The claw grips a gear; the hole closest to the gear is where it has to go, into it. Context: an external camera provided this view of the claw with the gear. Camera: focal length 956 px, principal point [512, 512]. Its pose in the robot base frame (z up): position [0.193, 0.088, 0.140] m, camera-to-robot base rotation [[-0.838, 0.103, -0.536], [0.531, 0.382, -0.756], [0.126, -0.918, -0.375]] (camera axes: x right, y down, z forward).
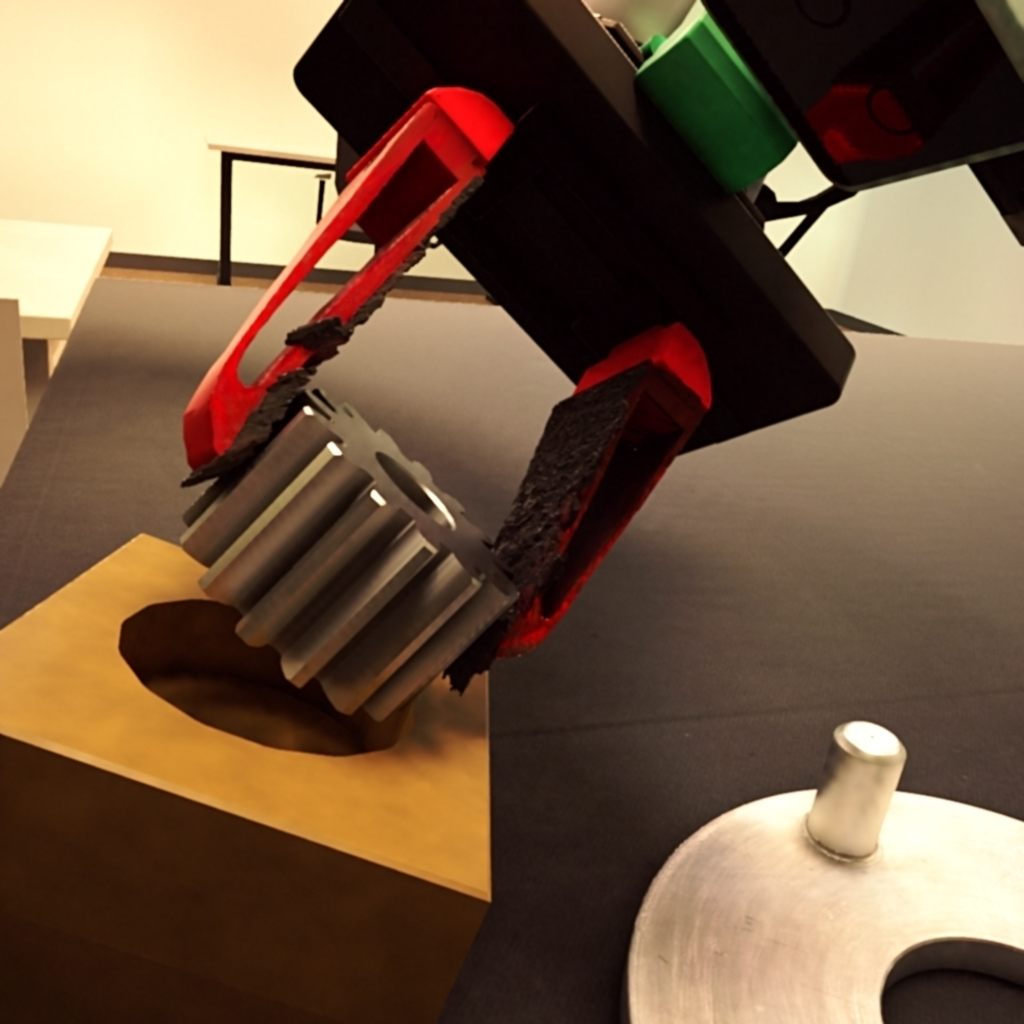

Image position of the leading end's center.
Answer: [297, 611]
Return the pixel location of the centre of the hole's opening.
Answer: [273, 669]
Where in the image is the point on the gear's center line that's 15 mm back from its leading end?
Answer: [367, 540]
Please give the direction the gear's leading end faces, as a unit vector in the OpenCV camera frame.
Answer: [-0.70, 0.70, 0.12]
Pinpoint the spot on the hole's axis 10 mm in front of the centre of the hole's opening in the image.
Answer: [296, 609]
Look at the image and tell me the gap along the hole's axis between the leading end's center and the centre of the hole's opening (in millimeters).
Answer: 8.8
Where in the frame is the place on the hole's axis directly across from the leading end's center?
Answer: [294, 616]
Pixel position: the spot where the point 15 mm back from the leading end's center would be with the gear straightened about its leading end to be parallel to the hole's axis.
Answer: [332, 519]
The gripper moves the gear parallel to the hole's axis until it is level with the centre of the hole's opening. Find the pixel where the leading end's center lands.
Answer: [277, 664]
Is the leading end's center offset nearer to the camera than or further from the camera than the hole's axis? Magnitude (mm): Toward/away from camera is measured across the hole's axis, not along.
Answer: 2.2 mm further
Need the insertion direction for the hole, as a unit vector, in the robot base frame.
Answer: [0.31, 0.00, -0.95]
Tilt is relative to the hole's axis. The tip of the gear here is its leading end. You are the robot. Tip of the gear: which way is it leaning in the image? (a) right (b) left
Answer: b
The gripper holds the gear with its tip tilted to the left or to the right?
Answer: The tip is tilted to the left.
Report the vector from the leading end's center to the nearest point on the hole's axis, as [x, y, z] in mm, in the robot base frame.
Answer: [1.1, 1.8, 0.4]
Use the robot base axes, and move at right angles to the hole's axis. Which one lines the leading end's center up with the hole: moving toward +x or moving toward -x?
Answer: +x
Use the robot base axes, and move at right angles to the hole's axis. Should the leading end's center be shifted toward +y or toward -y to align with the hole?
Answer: +y
